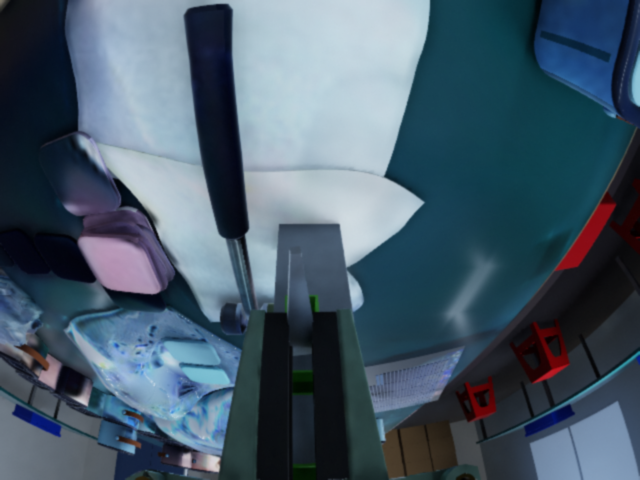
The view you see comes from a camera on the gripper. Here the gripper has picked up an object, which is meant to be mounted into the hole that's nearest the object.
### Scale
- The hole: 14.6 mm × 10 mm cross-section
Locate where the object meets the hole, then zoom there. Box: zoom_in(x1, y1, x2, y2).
zoom_in(230, 270, 370, 410)
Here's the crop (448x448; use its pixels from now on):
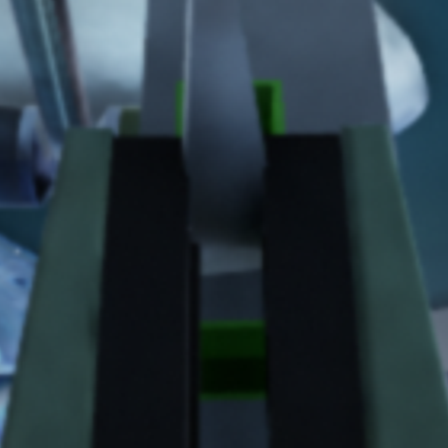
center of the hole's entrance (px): (236, 359)
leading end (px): (232, 257)
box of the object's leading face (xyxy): [197, 239, 268, 275]
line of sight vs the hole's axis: 19°
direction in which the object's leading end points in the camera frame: [-0.02, 0.66, 0.75]
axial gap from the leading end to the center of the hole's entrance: 24 mm
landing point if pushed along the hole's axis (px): (234, 328)
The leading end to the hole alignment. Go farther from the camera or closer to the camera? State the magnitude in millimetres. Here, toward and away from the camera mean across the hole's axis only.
closer, 5 mm
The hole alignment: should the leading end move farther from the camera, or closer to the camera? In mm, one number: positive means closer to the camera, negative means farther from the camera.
5
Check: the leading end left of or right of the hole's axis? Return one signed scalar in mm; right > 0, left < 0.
0
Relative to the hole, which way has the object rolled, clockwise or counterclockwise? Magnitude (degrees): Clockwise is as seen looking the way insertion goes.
counterclockwise, 5°
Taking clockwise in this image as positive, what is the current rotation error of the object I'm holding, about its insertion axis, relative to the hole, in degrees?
-5°
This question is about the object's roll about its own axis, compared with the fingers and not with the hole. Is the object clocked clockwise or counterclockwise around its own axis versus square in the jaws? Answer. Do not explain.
counterclockwise
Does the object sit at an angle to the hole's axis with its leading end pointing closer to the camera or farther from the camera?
farther
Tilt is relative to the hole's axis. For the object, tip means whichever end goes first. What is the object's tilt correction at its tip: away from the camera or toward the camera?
The tip needs 6° toward the camera.
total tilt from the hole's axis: 6°
